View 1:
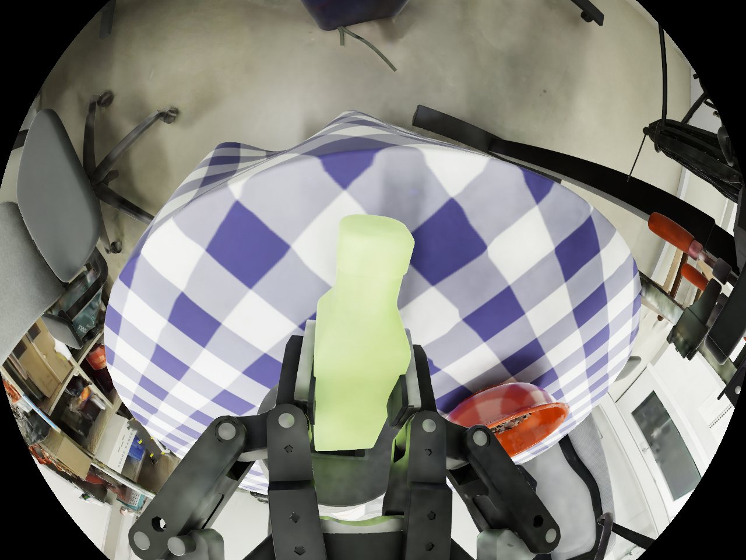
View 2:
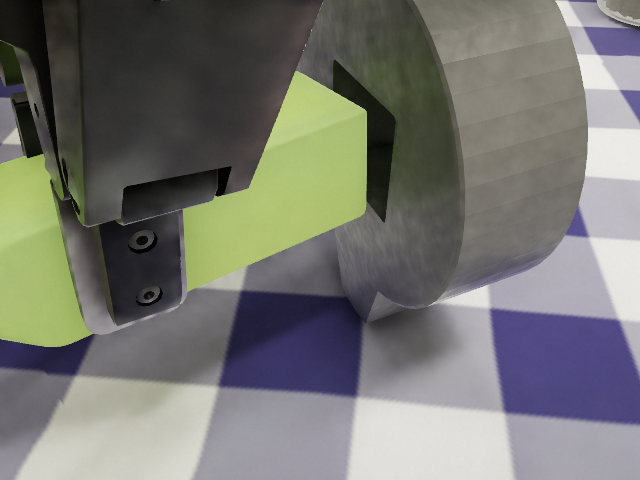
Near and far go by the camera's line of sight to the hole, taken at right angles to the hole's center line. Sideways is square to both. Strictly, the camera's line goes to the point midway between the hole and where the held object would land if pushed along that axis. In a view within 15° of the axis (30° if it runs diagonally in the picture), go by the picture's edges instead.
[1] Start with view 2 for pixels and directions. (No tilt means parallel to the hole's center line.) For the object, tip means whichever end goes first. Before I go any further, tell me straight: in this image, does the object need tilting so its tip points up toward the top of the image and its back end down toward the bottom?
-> No
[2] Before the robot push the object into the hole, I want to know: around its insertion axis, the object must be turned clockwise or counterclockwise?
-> Clockwise
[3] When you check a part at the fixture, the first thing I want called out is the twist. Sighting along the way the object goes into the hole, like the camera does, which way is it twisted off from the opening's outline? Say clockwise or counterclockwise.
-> counterclockwise
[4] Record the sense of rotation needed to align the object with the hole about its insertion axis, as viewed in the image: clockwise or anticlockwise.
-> clockwise
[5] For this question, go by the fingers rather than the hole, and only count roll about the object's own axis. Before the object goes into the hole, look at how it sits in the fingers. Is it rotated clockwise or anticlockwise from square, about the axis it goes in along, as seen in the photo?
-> It's rotated anticlockwise from square.
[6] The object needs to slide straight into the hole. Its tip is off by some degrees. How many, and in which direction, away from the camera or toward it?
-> 7 degrees, away from the camera.
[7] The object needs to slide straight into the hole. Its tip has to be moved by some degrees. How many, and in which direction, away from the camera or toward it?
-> 7 degrees, toward the camera.
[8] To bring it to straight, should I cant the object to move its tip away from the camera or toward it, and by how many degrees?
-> Tip toward the camera, 7°
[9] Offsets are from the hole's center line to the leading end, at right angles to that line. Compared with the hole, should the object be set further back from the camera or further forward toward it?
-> Further forward
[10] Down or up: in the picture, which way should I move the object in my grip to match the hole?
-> down
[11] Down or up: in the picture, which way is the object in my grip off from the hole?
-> up
